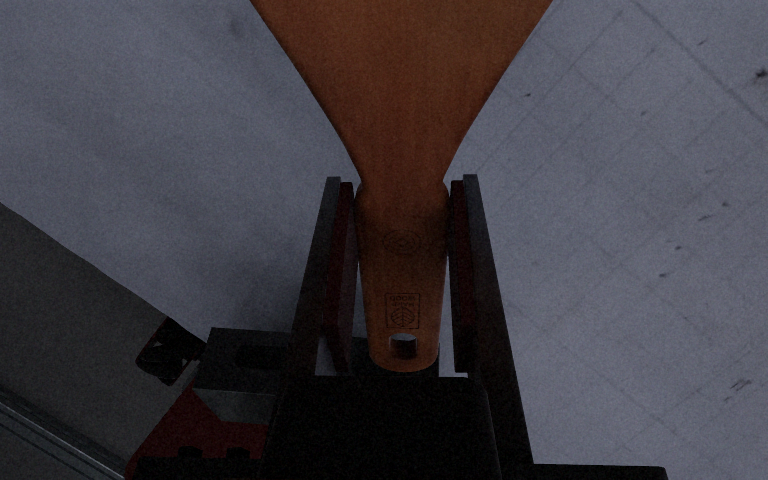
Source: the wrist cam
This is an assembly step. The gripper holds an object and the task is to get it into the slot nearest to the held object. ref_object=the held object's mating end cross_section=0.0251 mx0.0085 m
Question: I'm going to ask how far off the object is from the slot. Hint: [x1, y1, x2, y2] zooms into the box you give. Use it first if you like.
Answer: [310, 240, 530, 460]
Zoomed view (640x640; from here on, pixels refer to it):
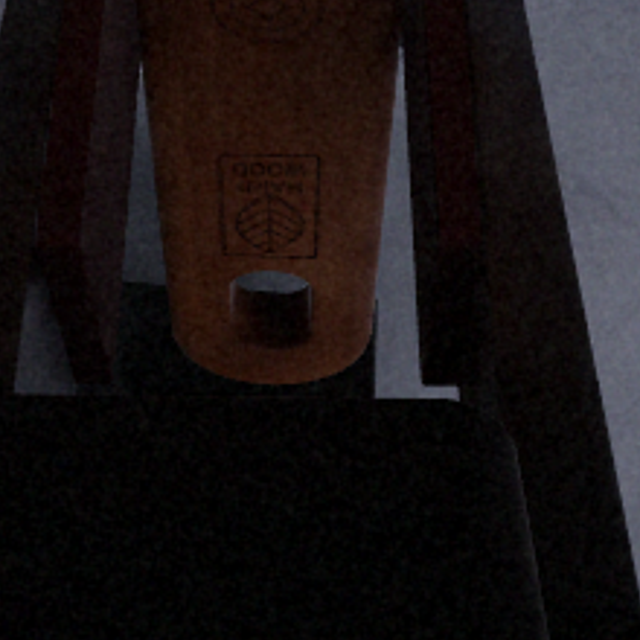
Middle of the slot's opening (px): [219, 366]
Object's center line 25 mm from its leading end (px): [271, 265]
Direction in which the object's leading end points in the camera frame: [0.03, 0.65, 0.76]
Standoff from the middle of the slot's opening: 2 mm
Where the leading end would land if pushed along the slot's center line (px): [272, 367]
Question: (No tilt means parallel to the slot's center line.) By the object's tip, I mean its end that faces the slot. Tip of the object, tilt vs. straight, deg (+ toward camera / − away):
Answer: 4°
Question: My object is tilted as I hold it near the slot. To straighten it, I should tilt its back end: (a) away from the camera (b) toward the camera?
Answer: b
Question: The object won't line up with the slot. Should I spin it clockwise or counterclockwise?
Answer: Spin it 3° clockwise.
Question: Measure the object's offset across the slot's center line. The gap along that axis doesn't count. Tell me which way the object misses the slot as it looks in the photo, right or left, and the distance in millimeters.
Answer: Right, 7 millimeters
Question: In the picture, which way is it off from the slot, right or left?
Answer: right
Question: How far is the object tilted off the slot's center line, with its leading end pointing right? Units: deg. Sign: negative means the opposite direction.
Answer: 0
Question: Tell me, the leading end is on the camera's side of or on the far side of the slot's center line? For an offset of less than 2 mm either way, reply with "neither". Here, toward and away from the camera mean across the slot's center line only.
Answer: neither
